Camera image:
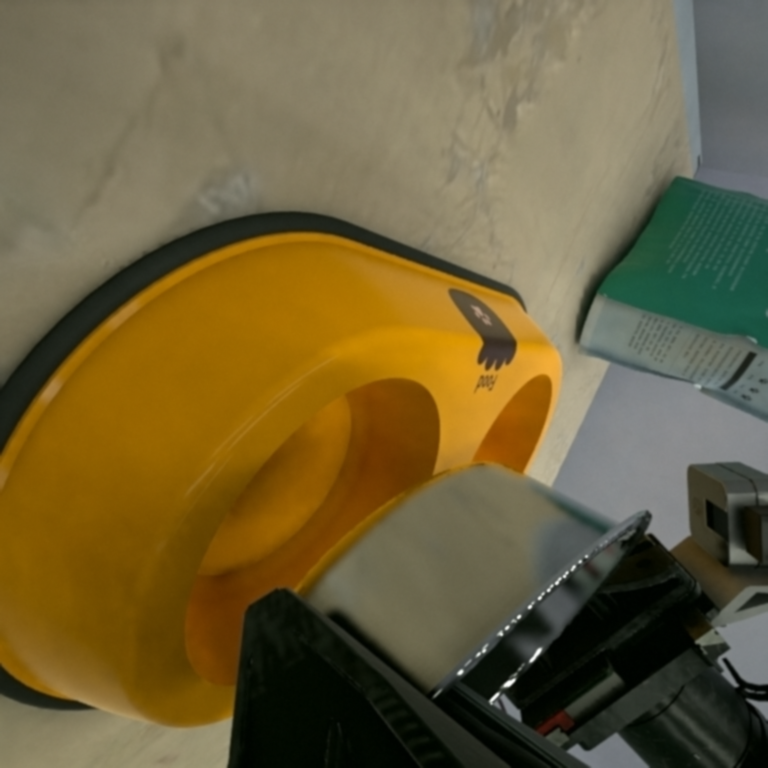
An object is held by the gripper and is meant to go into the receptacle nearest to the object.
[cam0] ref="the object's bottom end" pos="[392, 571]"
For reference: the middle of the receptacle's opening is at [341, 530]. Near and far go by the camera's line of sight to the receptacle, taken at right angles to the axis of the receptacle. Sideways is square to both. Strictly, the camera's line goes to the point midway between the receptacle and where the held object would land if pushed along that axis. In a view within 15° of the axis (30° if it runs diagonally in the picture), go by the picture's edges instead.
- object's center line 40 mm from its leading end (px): [478, 683]
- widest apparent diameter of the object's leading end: 309 px
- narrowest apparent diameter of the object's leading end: 102 px
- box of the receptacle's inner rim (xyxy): [185, 377, 440, 684]
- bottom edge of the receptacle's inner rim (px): [226, 686]
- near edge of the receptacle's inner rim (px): [260, 466]
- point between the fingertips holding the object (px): [330, 601]
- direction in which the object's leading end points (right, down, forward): [-0.59, -0.57, 0.57]
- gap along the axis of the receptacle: 29.3 mm
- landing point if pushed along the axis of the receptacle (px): [331, 522]

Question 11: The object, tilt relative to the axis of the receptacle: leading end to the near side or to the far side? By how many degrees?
0°

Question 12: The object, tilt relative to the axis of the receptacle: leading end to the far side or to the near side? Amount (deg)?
0°

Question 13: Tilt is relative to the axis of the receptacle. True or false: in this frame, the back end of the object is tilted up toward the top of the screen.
False

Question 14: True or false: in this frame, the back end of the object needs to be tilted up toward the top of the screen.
True

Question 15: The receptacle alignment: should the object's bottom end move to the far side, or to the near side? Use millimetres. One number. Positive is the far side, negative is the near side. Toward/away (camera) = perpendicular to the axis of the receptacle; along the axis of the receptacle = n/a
10.9

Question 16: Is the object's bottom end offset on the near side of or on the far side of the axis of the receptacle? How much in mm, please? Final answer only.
near side, 10.9 mm
